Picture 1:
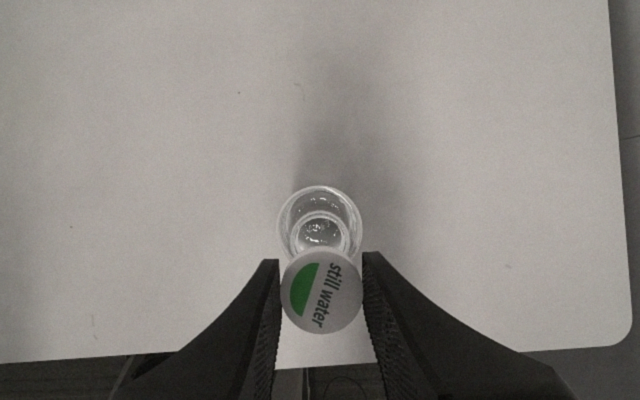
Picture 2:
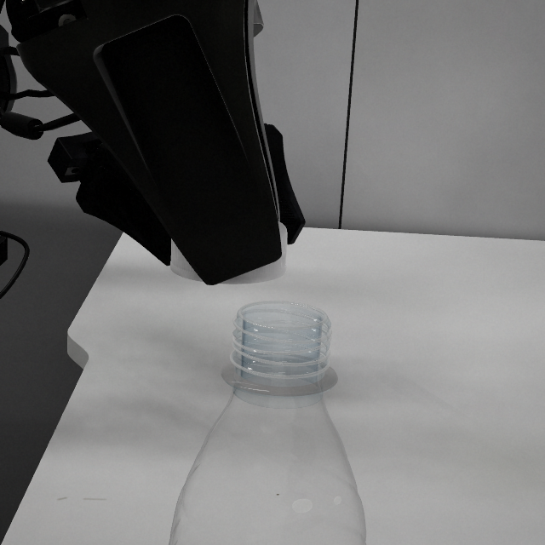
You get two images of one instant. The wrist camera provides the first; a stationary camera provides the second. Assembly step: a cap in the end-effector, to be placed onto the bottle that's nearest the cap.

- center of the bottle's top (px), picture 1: (320, 242)
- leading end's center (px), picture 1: (321, 284)
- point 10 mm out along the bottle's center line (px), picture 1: (320, 245)
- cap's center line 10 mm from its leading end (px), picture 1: (321, 292)
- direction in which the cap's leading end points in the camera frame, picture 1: [0.00, -0.01, 1.00]
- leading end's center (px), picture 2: (228, 268)
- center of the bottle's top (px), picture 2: (283, 313)
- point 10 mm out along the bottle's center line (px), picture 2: (285, 278)
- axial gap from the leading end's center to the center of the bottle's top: 12 mm
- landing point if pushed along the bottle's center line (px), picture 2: (226, 309)
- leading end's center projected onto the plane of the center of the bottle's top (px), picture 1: (321, 277)
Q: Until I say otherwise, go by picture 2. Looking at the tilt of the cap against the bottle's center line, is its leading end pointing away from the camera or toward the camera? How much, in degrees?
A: 0°
